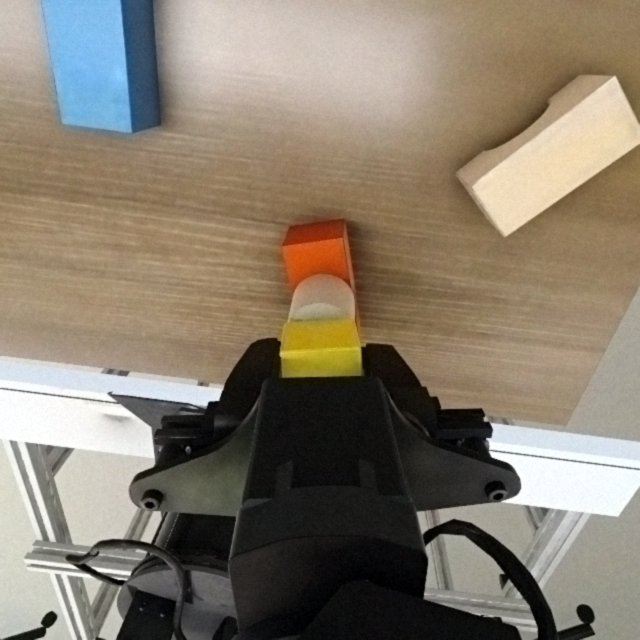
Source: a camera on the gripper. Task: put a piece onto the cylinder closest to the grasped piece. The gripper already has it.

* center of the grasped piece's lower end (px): (321, 351)
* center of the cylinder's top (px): (320, 334)
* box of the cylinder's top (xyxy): [285, 303, 354, 362]
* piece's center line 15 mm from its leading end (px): (321, 367)
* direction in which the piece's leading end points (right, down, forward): [-0.01, -0.35, 0.94]
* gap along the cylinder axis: 0.41 cm
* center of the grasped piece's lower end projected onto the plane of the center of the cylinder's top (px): (321, 346)
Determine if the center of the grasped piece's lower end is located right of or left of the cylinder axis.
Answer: right
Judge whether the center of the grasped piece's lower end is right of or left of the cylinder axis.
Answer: right
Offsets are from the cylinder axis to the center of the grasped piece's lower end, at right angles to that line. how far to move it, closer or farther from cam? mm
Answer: closer, 6.2 mm
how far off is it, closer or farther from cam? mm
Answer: farther, 6.2 mm
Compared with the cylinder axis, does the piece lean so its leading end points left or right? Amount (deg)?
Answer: left, 3°
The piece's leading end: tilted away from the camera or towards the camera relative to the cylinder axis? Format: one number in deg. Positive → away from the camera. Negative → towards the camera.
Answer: 10
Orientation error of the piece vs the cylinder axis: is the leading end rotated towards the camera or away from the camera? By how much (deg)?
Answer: away, 10°
